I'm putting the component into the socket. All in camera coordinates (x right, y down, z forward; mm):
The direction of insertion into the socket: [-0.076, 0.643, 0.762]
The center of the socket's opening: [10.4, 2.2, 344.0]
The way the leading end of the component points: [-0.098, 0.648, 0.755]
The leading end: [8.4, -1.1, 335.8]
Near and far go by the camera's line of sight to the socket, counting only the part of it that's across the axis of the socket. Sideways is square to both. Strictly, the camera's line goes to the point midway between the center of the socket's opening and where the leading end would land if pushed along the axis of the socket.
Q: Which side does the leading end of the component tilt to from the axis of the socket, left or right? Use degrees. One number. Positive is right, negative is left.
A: -1
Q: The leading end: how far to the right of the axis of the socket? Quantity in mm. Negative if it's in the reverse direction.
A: -2.3
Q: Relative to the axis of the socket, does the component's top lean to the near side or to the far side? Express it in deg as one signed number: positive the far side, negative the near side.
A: 1
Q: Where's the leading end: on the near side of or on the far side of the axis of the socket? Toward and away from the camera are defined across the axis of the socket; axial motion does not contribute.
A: Near side
